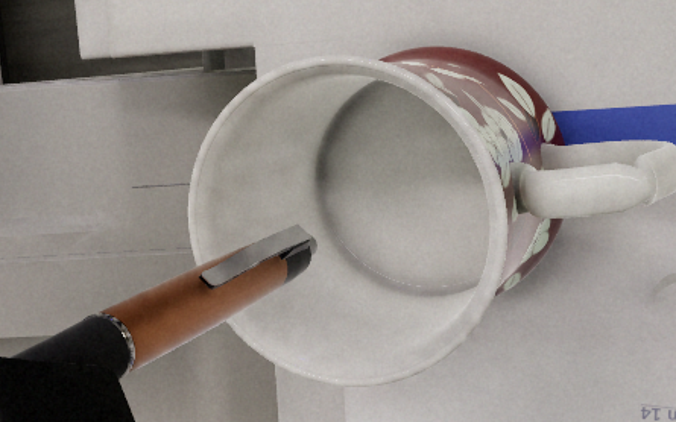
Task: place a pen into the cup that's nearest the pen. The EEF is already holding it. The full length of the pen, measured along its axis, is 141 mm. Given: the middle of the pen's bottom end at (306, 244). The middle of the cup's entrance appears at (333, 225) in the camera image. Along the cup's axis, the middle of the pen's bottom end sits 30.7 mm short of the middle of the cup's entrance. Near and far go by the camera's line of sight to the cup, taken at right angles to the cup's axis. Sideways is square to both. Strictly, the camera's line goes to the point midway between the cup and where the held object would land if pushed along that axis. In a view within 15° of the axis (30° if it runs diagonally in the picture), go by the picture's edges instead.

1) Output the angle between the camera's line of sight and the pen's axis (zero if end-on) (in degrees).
27.1

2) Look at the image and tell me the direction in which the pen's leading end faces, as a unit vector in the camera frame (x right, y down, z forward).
[0.52, -0.23, 0.82]

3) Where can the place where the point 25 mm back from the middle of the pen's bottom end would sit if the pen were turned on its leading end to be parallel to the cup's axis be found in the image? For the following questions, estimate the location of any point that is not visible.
(262, 268)

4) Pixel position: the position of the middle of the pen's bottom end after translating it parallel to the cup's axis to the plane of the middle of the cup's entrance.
(352, 220)

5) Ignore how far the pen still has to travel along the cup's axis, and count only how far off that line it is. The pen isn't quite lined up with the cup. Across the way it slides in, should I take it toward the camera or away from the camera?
away

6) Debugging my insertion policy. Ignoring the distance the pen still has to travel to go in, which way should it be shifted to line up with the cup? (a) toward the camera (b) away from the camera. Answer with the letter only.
b

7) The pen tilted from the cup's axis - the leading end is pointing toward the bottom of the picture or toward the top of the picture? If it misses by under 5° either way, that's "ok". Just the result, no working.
ok

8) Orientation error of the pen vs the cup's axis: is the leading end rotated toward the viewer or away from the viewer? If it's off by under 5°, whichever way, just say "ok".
ok
